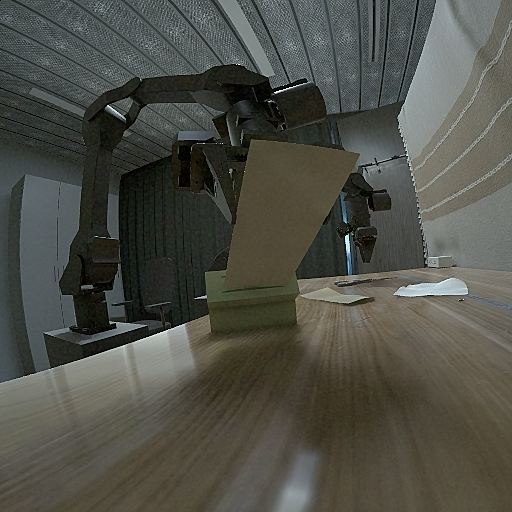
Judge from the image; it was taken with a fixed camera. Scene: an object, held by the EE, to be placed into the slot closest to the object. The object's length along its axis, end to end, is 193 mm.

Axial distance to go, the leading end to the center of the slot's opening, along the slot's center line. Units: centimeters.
Hard to tell from this far: about 0.00 to 1.90 cm. A closer look would settle it.
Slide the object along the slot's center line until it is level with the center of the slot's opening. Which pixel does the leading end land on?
[255, 288]
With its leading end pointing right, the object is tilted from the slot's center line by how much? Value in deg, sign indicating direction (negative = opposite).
-2.6
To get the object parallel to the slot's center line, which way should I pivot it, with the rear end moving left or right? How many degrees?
Left, 2.6 degrees
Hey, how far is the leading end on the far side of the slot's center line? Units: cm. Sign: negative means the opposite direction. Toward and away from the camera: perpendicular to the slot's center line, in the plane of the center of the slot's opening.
-0.07
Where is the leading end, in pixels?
[256, 285]
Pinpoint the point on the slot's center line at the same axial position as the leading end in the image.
[256, 285]
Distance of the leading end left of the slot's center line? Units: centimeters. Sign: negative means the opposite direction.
-0.03
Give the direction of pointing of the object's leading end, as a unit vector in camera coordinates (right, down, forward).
[-0.18, 0.56, 0.81]
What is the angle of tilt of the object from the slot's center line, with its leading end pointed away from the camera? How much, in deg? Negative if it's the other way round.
-7.2
